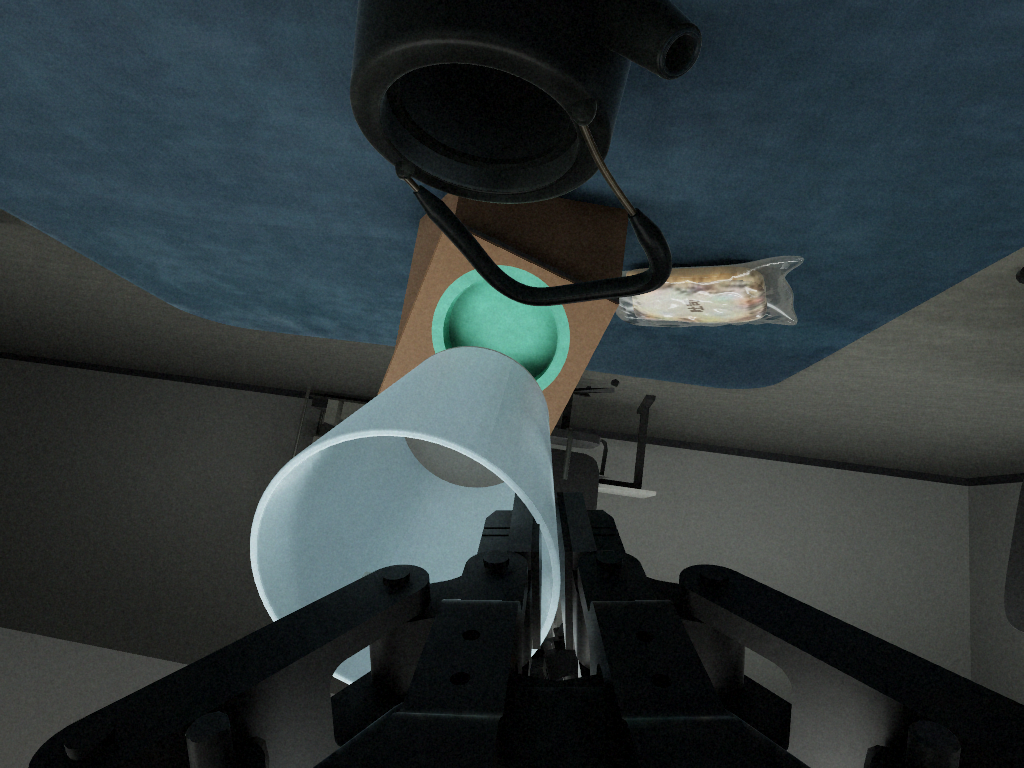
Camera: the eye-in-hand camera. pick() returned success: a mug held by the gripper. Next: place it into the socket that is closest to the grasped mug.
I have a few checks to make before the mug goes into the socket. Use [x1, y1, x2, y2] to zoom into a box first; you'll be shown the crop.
[330, 240, 730, 640]
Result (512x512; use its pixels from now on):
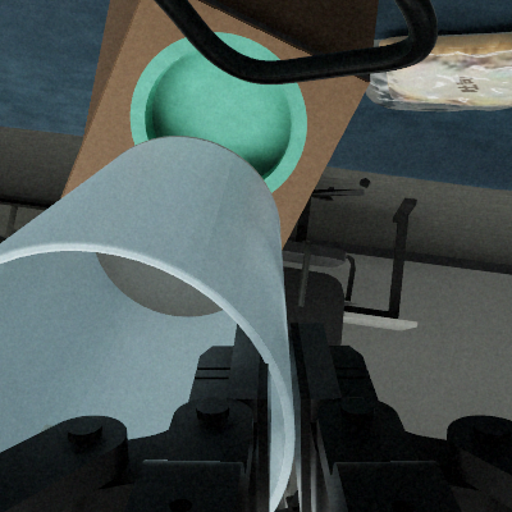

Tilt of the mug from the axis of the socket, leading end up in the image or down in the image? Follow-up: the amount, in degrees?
0 degrees

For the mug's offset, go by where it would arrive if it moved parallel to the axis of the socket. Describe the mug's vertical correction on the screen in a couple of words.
Move it up

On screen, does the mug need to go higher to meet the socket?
Yes

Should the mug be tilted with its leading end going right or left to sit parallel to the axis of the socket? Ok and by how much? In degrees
Right, 3 degrees

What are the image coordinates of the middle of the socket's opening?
(217, 123)

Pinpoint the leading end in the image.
(182, 230)

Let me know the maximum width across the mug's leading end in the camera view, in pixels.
196 px

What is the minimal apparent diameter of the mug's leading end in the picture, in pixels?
180 px

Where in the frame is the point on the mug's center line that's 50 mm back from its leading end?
(151, 299)

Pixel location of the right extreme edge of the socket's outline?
(291, 126)

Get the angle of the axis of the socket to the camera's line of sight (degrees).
16 degrees

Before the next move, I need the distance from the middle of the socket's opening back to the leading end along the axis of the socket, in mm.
93 mm

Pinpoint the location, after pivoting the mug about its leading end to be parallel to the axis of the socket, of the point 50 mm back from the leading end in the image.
(139, 297)

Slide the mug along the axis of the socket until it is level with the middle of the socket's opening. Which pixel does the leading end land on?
(230, 156)

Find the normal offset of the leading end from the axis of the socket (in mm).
16 mm
